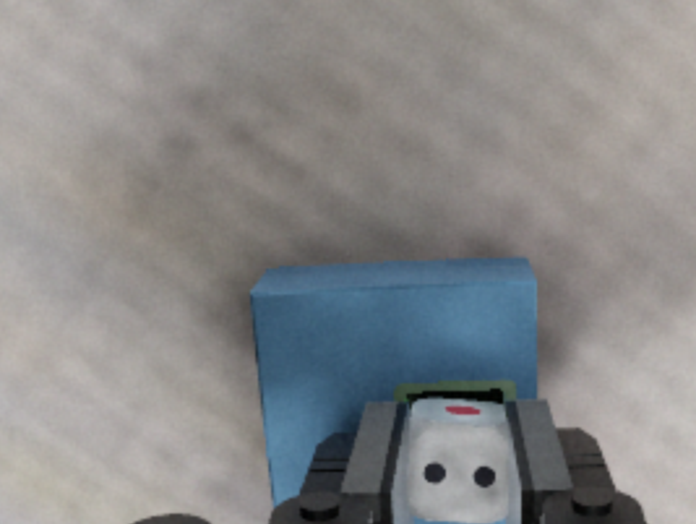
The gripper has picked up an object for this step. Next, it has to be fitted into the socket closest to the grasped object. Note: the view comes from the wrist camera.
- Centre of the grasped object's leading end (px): (458, 445)
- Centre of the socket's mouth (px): (457, 438)
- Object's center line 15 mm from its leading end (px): (459, 474)
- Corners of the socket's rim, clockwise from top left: (404, 392), (506, 388), (508, 481), (409, 485)
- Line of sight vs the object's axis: 17 degrees
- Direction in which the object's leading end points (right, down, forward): [-0.04, -0.27, 0.96]
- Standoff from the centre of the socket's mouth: 3.2 mm
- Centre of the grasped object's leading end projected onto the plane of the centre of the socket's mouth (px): (457, 438)

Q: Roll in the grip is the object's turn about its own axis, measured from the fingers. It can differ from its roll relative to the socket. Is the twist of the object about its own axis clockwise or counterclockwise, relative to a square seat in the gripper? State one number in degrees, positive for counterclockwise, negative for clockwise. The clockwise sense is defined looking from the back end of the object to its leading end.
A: -6

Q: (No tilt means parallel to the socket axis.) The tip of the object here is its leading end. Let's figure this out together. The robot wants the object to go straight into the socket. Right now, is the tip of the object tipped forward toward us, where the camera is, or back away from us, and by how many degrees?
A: Back away from us, 6 degrees.

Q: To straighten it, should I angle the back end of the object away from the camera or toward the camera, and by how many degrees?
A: Away from the camera, 6 degrees

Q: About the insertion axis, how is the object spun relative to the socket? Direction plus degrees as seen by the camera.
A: CW 7°

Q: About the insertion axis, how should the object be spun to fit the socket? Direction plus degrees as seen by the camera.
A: CCW 7°
